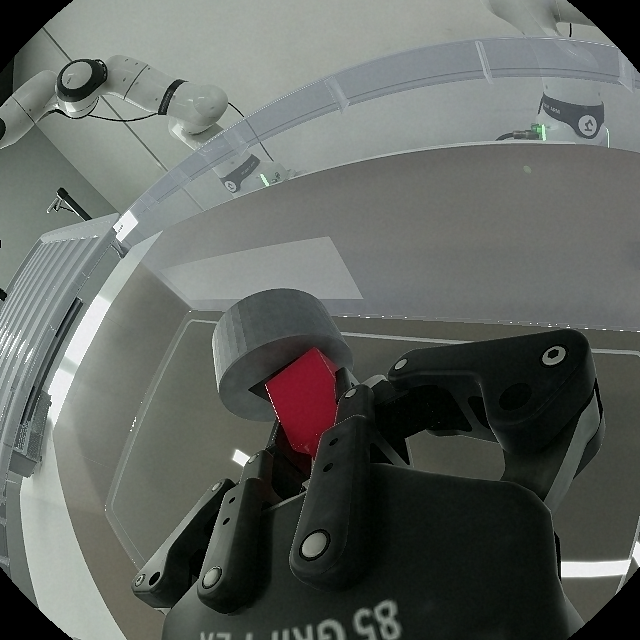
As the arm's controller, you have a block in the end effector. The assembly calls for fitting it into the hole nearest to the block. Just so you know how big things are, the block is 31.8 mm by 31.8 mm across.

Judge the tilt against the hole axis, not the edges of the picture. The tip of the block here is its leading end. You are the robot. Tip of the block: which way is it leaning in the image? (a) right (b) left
b

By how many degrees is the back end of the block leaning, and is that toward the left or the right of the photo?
4°, toward the right.

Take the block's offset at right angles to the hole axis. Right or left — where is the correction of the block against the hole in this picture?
Left

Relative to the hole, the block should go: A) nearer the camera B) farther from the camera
B

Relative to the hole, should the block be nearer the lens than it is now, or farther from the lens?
Farther
